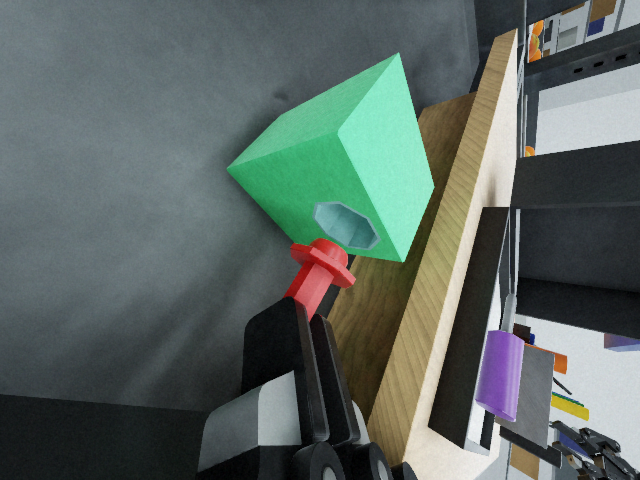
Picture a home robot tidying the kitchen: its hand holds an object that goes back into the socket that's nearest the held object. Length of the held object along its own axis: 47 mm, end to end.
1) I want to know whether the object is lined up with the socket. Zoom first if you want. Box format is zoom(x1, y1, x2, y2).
zoom(250, 170, 410, 330)
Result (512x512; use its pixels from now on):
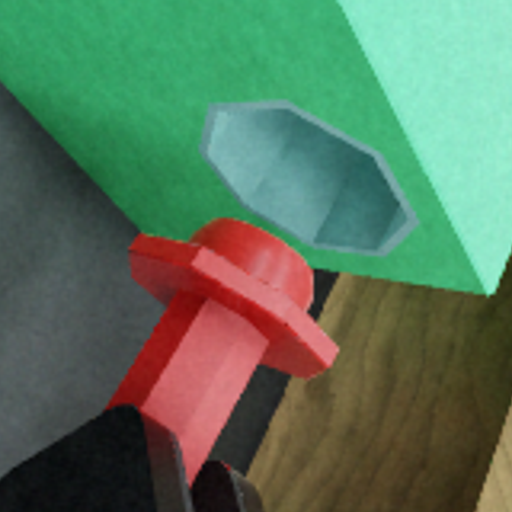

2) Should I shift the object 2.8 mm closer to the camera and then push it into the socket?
Not yet. That move goes the wrong way. Swing the object's tail end 4° closer to the camera, pivoting on its leading end. Move the object 2.8 mm farther from the camera. Then slide it straight in.

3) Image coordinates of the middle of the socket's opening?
(301, 184)

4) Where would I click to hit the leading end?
(261, 251)

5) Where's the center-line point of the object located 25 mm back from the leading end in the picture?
(163, 420)

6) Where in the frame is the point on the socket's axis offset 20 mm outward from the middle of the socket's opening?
(234, 298)

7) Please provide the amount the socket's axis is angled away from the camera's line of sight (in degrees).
60°

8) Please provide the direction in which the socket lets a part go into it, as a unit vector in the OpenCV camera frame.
[0.48, -0.78, 0.40]

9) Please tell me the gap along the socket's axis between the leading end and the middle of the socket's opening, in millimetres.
13.5 mm

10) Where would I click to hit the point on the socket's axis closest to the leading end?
(257, 258)

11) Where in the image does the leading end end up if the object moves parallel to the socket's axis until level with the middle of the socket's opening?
(305, 175)
